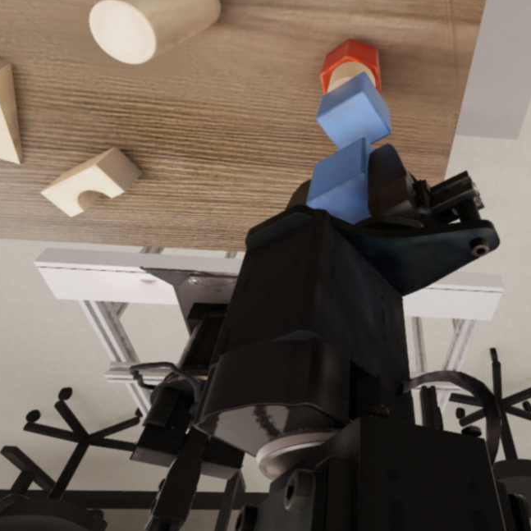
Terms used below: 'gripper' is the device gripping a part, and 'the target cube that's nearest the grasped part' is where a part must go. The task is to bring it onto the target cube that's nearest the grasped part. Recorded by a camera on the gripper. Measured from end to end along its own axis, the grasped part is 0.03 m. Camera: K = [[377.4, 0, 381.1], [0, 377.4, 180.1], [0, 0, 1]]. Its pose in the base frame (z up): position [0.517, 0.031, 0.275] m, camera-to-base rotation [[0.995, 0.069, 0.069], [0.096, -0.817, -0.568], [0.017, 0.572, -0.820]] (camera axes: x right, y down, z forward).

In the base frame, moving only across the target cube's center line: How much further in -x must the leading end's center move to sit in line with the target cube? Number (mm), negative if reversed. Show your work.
Move right ≈ -2.9 mm, along [1.00, -0.01, 0.00]
Move away from the camera ≈ -12.4 mm, along [-0.01, -1.00, 0.00]
x: -2.9 × 1.0 + -12.4 × -0.01 = -2.8 mm
Final answer: 2.8
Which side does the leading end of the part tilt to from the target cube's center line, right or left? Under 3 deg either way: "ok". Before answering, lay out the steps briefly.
Leading end at (356, 171)
30 mm back along its center line: (353, 212)
If it were straight, that would be at (353, 211)
The difference has a component of 0.6 px right
At about 2.39 px/mm, that's 0.6 / 2.39 = 0.3 mm
Its tail end leans asin(0.3 / 30) = 1° that way, so its leading end points left
Final answer: ok
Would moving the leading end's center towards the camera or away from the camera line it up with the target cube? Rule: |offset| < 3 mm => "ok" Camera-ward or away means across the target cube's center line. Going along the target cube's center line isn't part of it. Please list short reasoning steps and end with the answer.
Leading end at (356, 171), target cube at (353, 126)
Gap along the axis ≈ 22.8 mm
Pushed straight on, it lands at (357, 147)
Its miss has a component of 21.0 px away from the camera
Scale that way ≈ 1.69 px/mm
Offset = 21.0 / 1.69 = 12.4 mm
Final answer: towards
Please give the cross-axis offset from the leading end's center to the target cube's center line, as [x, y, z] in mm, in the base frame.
[-2.7, 12.4, 0.0]
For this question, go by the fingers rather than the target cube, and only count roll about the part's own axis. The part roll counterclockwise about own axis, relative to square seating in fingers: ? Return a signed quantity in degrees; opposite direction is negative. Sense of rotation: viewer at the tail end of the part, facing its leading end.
0
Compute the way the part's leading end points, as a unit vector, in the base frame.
[-0.01, 0.02, -1.00]
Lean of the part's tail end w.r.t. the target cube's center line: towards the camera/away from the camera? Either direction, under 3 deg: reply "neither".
neither
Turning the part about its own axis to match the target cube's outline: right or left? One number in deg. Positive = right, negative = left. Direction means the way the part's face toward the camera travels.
1
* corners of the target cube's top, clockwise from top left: (313, 118), (363, 89), (392, 133), (345, 159)
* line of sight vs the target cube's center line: 27 deg
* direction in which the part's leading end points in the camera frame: [-0.02, -0.59, 0.81]
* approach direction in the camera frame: [-0.02, -0.57, 0.82]
